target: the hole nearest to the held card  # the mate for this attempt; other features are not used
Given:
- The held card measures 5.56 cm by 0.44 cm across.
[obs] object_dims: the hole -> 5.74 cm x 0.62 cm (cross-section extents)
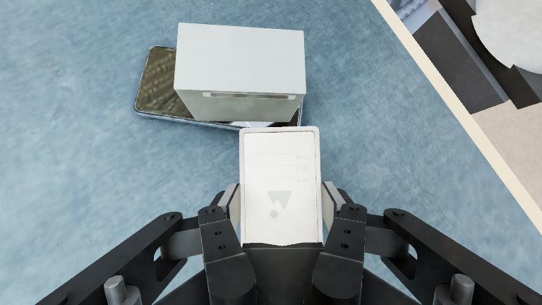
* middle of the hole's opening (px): (250, 96)
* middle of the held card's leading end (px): (278, 127)
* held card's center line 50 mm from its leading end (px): (280, 199)
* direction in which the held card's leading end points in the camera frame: [-0.02, -1.00, 0.05]
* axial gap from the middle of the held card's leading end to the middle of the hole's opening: 24 mm
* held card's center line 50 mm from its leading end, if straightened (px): (280, 200)
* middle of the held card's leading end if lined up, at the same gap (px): (249, 128)

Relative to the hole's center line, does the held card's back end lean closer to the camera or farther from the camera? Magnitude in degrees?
farther, 8°

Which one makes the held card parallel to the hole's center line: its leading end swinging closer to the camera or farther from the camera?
farther

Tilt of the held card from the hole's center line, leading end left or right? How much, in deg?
left, 1°

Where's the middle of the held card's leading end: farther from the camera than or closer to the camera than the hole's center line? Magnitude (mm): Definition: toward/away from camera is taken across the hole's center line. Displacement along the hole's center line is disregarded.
closer, 1 mm

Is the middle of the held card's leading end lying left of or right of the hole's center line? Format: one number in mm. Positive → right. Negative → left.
20

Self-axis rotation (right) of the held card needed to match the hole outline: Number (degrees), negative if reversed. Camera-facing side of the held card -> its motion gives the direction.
8
